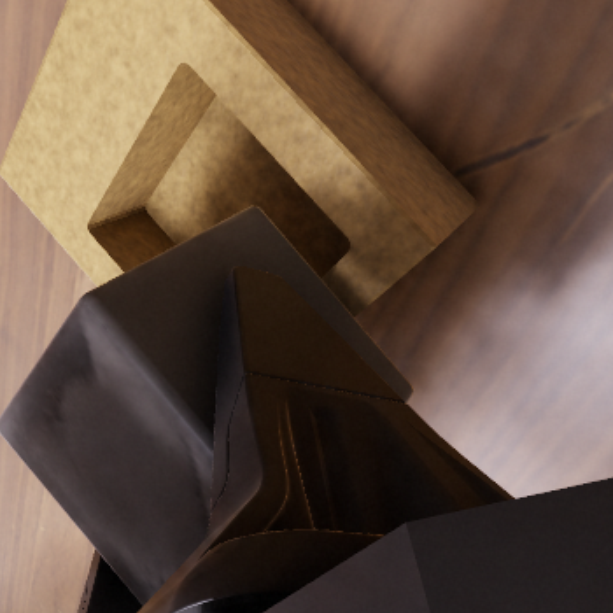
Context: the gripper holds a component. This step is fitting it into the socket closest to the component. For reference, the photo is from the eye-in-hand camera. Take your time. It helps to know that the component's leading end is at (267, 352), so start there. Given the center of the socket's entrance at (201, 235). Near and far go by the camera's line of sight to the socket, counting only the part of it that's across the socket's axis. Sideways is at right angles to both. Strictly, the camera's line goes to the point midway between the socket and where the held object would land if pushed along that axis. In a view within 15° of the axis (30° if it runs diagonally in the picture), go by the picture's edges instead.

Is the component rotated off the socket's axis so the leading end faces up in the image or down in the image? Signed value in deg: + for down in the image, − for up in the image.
-2
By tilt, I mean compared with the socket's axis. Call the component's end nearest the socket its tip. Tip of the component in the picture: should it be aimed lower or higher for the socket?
lower
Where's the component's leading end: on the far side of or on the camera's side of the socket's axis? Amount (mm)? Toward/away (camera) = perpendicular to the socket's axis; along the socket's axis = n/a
Camera's side, 3.0 mm
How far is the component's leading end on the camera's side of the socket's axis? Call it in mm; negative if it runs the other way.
3.0
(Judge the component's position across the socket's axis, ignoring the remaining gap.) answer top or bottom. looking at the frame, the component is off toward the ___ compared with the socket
bottom
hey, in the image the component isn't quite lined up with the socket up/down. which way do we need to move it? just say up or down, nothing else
up
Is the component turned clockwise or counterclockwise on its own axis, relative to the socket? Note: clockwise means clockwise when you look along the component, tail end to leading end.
Clockwise
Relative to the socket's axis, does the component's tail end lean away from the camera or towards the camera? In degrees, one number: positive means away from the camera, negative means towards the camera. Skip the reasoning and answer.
4
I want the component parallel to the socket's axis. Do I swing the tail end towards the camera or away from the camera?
Towards
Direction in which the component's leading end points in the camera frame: [0.55, -0.44, 0.71]
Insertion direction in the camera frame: [0.53, -0.38, 0.76]
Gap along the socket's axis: 5.6 mm
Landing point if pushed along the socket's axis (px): (278, 343)
